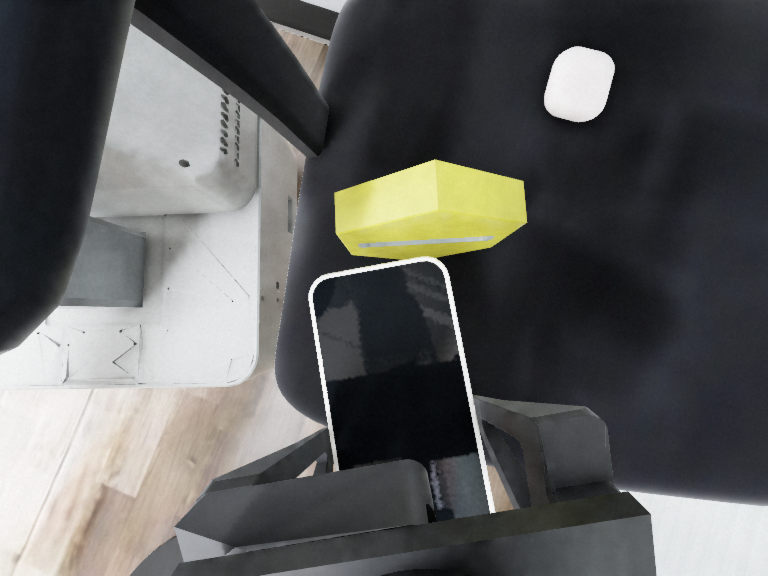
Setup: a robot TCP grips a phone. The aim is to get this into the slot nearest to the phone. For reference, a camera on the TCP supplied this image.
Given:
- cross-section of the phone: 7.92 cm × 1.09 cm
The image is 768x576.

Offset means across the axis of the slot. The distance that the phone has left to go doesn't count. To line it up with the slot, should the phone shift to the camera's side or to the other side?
the other side

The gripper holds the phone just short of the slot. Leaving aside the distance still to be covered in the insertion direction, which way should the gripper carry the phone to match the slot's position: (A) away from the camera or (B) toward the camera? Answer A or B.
A

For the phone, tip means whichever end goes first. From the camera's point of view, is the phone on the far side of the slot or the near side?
The near side

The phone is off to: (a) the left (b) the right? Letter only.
a

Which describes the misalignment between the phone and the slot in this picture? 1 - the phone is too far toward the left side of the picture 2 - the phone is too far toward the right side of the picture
1

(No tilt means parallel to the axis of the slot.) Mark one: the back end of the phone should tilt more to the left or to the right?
left
